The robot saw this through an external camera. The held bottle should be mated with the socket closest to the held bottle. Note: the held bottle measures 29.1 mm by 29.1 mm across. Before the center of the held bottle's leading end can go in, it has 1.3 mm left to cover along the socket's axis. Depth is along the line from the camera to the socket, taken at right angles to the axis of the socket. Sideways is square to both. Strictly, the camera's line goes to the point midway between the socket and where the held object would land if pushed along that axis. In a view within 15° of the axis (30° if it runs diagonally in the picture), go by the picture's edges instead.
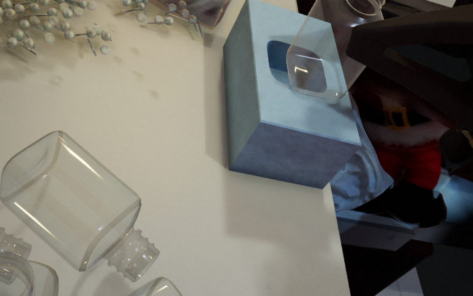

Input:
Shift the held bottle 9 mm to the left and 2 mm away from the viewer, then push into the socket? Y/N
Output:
No. Tilt the held bottle's top 5° away from the viewer, pivoting on its lower end. Twist it 2° clockwise, as seen from its top. Then make that move, and guide it straight in.
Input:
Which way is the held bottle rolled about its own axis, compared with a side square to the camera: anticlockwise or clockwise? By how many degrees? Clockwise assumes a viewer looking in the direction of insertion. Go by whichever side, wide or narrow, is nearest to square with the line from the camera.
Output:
32° anticlockwise
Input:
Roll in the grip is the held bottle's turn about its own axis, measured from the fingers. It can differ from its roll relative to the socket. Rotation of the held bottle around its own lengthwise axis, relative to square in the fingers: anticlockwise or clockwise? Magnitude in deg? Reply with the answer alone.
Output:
3° anticlockwise
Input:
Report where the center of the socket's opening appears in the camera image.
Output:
(296, 66)
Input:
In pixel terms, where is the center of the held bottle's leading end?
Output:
(312, 77)
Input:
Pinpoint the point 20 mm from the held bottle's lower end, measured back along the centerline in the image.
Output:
(331, 48)
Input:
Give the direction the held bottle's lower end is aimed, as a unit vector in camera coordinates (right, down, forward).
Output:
[-0.32, 0.56, 0.77]
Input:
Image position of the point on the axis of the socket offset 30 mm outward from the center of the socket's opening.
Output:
(327, 18)
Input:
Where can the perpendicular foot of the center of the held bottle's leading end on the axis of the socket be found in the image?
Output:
(298, 64)
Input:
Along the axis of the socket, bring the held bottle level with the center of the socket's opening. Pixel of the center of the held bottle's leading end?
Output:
(311, 79)
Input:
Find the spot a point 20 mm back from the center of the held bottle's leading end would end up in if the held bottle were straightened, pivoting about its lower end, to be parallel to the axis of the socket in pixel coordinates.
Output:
(333, 47)
